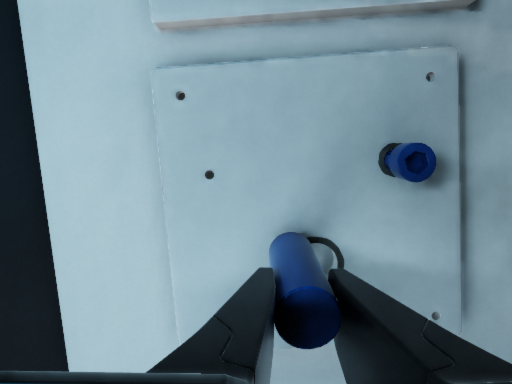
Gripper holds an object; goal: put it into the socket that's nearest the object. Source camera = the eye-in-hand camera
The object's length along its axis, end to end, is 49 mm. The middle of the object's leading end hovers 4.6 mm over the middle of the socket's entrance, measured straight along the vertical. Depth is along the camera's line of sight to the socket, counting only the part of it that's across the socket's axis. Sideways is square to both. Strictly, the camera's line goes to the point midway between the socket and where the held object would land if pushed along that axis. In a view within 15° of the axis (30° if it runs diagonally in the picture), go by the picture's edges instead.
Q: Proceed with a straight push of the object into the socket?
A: Not yet. Move the object 0.64 cm right and 0.98 cm farther from the camera. Then slide it straight in.
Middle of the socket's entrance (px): [315, 265]
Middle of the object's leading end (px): [290, 252]
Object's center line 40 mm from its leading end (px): [303, 301]
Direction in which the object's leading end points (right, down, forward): [0.01, -0.15, 0.99]
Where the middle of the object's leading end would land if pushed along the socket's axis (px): [289, 249]
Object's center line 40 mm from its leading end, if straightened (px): [306, 295]
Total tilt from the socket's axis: 3°
